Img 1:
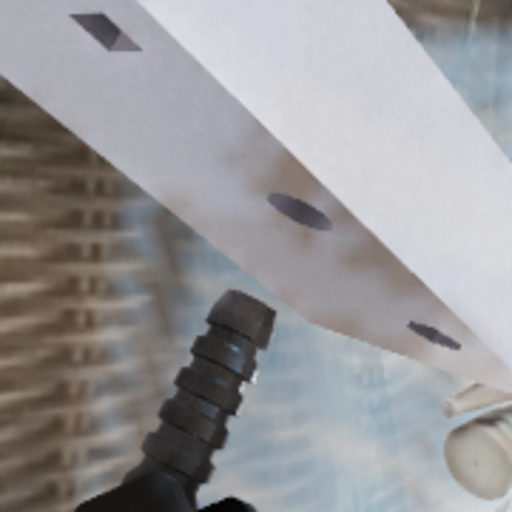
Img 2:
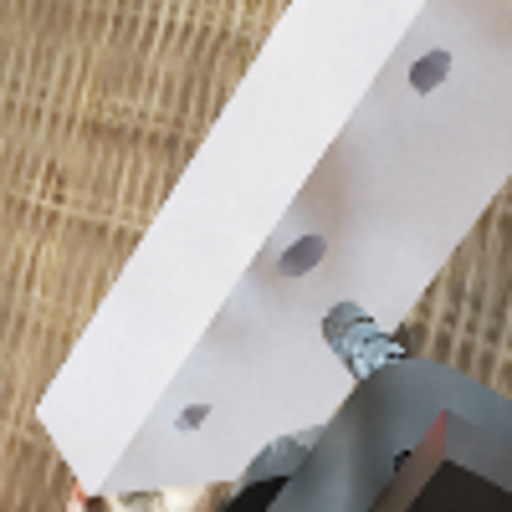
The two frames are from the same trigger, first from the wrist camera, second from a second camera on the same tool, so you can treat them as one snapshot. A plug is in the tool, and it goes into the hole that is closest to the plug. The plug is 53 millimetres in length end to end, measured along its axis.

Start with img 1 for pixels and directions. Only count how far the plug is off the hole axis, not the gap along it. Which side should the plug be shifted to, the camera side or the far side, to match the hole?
The far side, 2.1 mm.

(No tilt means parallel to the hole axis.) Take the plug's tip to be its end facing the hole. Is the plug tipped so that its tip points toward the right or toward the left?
Its tip points toward the left.

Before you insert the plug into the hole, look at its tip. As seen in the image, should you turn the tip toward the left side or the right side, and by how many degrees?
The right side, 2.7 degrees
